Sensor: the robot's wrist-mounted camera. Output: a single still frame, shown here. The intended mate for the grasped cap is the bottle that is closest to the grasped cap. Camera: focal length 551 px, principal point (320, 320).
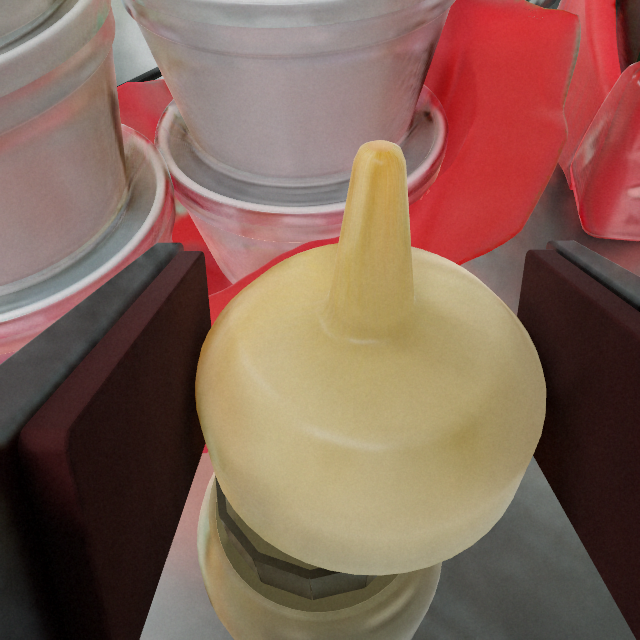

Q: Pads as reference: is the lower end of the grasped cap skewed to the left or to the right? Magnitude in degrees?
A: right, 1 deg
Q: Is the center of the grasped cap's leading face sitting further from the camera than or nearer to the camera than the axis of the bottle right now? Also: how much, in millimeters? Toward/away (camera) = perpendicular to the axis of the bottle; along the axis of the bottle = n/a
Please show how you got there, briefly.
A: Lower end at (363, 421), bottle at (316, 468)
Gap along the axis ≈ 24.0 mm
Pushed straight on, it lands at (359, 490)
Its miss has a component of 22.0 px nearer to the camera
Scale that way ≈ 5.46 px/mm
Offset = 22.0 / 5.46 = 4.0 mm
Final answer: nearer, 4.0 mm
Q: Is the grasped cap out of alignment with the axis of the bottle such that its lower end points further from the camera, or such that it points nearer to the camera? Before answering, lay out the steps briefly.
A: If it were straight, the grasped cap would be seen about 29° from end-on
It's seen about 34° from end-on
Its rear end leans 34 - 29 = 5° further from the camera, so its lower end points nearer to the camera
Final answer: nearer
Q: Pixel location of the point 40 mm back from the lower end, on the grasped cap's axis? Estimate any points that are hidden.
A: (379, 158)
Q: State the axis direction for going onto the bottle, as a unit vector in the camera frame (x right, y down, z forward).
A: [0.03, 0.64, 0.77]
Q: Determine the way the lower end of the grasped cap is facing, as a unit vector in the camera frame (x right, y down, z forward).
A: [0.02, 0.70, 0.71]
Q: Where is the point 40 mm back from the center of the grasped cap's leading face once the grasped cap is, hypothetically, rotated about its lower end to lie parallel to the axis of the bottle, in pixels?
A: (380, 181)
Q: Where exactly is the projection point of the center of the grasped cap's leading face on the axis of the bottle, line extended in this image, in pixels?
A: (311, 396)
